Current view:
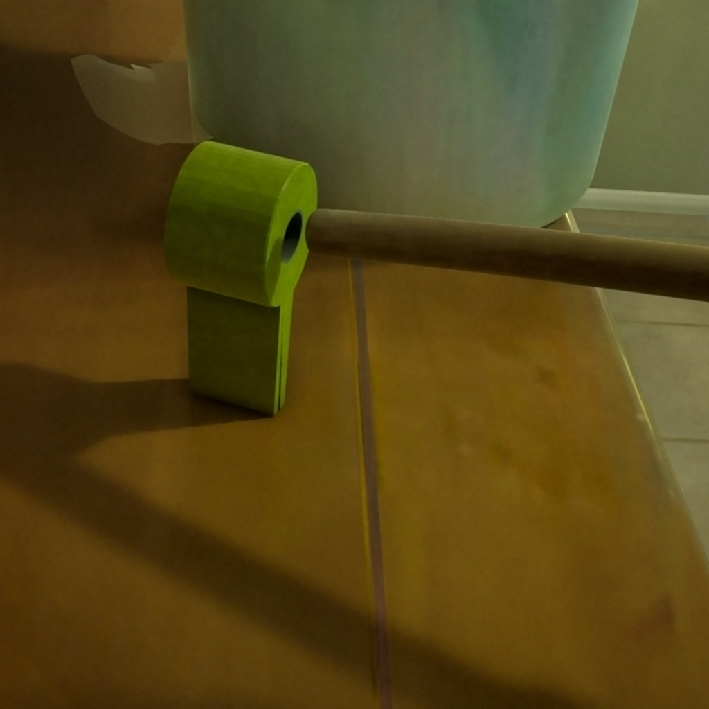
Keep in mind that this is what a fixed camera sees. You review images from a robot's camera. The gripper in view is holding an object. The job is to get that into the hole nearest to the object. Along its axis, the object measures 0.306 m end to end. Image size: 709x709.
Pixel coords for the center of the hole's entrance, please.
x=292, y=236

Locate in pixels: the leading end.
x=310, y=231

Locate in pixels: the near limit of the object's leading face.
x=300, y=229

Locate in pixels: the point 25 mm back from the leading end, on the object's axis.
x=406, y=239

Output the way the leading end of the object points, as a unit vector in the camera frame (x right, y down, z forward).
[-0.92, -0.12, 0.36]

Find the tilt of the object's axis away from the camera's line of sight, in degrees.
66

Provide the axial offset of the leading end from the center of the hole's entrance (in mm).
7

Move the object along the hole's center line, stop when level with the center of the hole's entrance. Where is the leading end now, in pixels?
x=284, y=225

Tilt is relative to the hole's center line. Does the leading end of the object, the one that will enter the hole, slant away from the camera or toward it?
away

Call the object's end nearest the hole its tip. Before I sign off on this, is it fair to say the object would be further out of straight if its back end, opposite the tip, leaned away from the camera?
No

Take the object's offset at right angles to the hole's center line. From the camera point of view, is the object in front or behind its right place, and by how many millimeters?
In front, 9 mm

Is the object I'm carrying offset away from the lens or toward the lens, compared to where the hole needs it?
It's offset toward the lens.

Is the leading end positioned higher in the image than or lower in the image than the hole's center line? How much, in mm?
2 mm higher

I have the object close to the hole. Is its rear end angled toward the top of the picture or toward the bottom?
Top

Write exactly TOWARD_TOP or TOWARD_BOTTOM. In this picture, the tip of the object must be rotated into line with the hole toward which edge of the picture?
TOWARD_TOP
